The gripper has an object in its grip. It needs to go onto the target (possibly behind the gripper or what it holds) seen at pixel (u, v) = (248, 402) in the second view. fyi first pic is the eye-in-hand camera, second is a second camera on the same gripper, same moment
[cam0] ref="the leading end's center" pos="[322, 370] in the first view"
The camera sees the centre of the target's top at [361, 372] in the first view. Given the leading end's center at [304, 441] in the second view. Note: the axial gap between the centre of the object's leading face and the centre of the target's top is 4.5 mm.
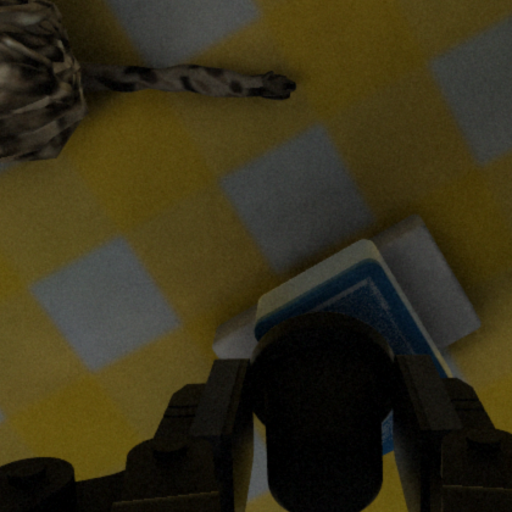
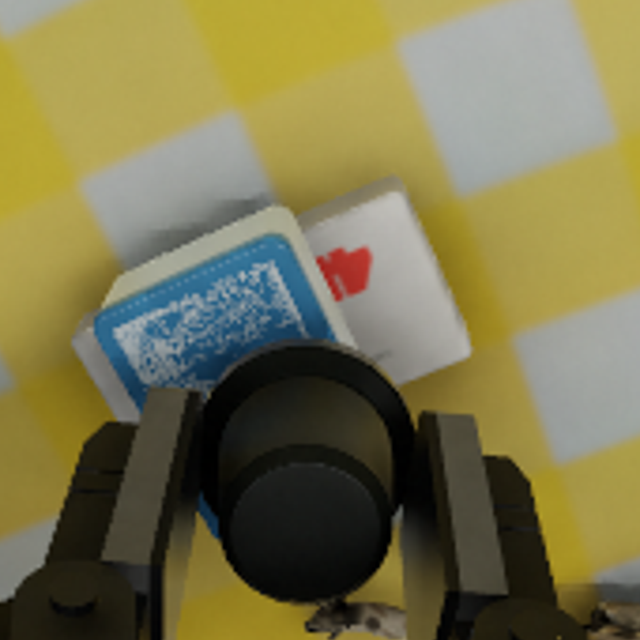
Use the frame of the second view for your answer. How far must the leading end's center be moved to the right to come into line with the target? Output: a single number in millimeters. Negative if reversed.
-8.6
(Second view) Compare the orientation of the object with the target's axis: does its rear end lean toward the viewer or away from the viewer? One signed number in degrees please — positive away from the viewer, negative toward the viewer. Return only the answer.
-10.0
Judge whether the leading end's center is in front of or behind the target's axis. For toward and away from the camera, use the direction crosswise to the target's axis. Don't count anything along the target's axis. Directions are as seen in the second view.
behind
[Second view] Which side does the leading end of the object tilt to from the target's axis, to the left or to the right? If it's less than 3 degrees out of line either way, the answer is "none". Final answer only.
none
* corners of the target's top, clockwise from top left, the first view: [247, 329], [375, 257], [470, 412], [349, 475]
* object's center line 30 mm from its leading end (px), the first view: [325, 473]
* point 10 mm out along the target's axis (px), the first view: [365, 394]
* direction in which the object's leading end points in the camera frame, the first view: [-0.03, -0.50, 0.86]
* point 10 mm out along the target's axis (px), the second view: [243, 435]
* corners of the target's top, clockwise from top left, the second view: [82, 321], [282, 230], [404, 481], [219, 551]
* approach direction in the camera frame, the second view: [0.02, -0.51, 0.86]
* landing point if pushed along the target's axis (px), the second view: [305, 426]
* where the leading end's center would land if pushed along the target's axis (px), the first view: [322, 360]
